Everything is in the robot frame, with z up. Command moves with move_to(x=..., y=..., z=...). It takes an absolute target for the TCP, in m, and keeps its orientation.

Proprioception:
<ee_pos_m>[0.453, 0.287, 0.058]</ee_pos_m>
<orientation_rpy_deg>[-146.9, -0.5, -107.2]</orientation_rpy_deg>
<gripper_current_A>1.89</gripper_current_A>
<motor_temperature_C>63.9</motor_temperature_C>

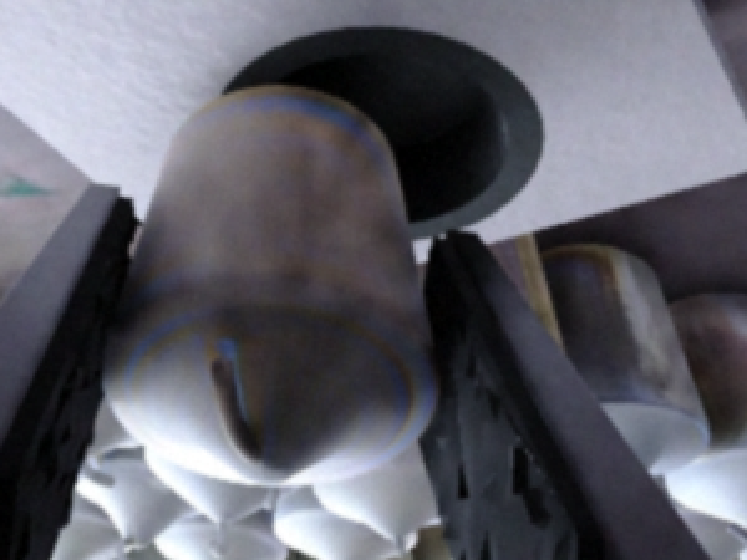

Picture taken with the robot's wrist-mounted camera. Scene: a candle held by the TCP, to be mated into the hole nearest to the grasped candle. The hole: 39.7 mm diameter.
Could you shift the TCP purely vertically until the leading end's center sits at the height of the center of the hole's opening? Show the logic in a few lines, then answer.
Now at [0.453, 0.287, 0.058]
Move by [0.000, 0.000, -0.004]
x: 0.453 + 0.000 = 0.453
y: 0.287 + 0.000 = 0.287
z: 0.058 - 0.004 = 0.054
Answer: move_to(x=0.453, y=0.287, z=0.054)
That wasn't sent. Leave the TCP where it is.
move_to(x=0.453, y=0.287, z=0.058)
